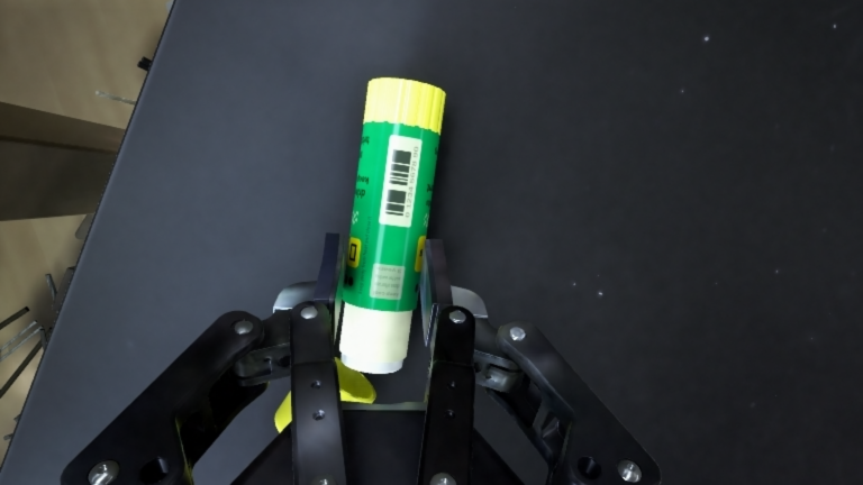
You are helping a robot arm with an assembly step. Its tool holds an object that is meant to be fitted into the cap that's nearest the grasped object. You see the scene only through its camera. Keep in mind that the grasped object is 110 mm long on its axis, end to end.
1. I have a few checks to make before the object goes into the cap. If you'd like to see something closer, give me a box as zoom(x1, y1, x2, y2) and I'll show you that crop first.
zoom(260, 35, 710, 485)
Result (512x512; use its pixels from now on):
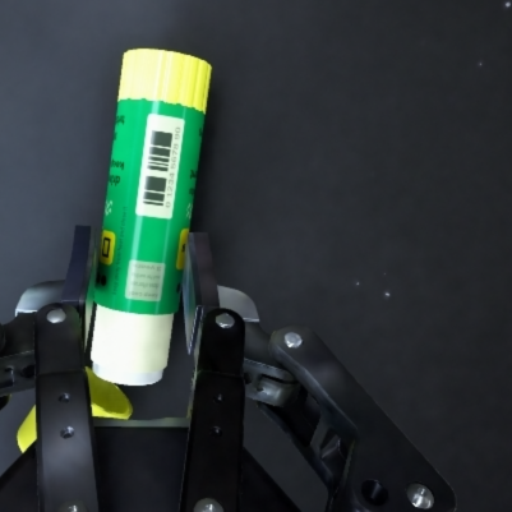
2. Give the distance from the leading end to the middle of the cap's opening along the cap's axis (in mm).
11.9 mm
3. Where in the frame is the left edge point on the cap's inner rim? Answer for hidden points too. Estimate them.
(66, 366)
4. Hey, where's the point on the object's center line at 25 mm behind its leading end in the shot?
(136, 304)
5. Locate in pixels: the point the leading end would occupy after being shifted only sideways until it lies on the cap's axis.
(115, 361)
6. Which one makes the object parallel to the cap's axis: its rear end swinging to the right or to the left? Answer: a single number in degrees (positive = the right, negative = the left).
27
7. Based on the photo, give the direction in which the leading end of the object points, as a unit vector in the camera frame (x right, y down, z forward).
[-0.14, 0.99, 0.07]
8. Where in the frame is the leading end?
(127, 373)
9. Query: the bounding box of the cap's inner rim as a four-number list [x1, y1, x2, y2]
[64, 364, 128, 413]
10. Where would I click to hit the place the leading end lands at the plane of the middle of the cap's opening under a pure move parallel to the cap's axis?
(108, 400)
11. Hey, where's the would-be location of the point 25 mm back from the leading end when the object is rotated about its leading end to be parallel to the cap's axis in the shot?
(167, 315)
